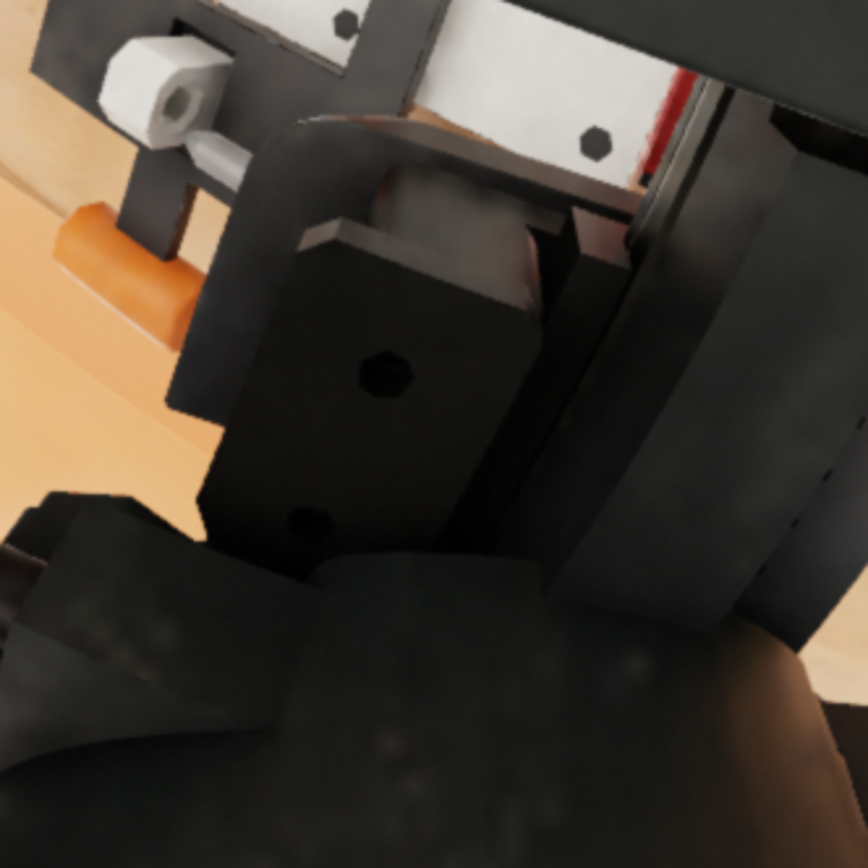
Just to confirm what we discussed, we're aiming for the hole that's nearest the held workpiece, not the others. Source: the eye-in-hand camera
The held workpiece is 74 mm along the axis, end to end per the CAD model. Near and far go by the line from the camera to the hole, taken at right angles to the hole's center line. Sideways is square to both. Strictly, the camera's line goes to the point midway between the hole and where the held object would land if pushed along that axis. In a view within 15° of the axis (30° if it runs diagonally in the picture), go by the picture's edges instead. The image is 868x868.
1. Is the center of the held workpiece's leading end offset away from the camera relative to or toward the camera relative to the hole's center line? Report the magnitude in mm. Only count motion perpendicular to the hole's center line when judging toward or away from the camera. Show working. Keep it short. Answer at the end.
Leading end at (189, 138), hole at (181, 107)
Gap along the axis ≈ 5.7 mm
Pushed straight in, it lands at (165, 123)
Its miss has a component of 5.6 px toward the camera
Scale that way ≈ 3.15 px/mm
Offset = 5.6 / 3.15 = 1.8 mm
So: toward, 1.8 mm

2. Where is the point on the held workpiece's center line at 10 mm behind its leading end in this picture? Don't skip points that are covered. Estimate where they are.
(233, 165)

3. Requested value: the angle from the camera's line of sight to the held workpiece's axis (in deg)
57°
